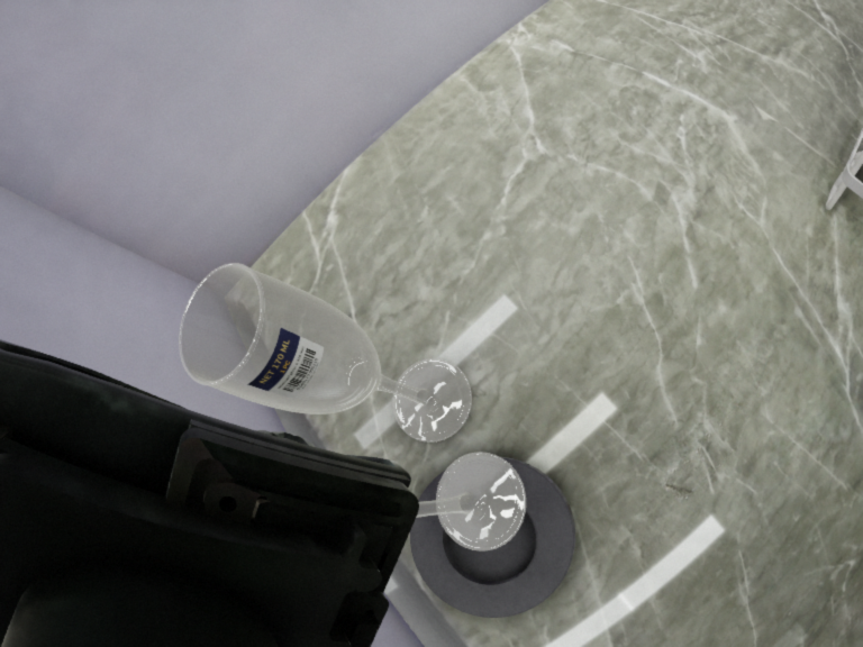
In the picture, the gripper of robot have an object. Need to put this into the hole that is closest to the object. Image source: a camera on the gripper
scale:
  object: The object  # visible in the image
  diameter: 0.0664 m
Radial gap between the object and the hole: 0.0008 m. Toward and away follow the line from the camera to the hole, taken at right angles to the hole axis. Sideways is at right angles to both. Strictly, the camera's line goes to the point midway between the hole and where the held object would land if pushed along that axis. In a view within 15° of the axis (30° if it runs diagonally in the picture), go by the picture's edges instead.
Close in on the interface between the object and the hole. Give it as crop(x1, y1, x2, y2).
crop(360, 330, 670, 640)
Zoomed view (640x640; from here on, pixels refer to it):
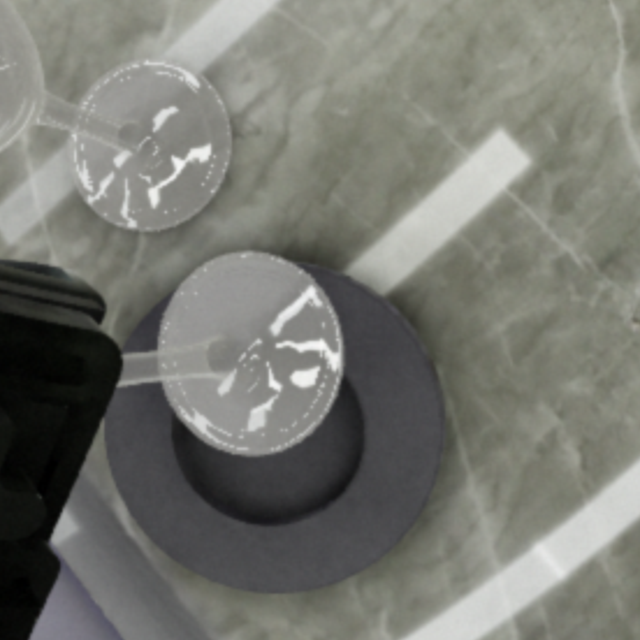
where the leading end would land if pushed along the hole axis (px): (265, 347)
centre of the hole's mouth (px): (265, 433)
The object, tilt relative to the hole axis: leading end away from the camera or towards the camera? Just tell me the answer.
towards
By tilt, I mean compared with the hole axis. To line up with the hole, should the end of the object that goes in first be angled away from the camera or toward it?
away
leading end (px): (248, 353)
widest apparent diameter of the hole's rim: 194 px
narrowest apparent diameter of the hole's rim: 187 px
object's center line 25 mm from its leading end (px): (208, 359)
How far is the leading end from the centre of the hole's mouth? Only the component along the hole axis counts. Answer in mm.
Can't tell exactly at this size: roughly 8 to 42 mm. A closer look would settle it.
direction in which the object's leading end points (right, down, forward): [0.56, 0.27, 0.78]
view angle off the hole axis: 18°
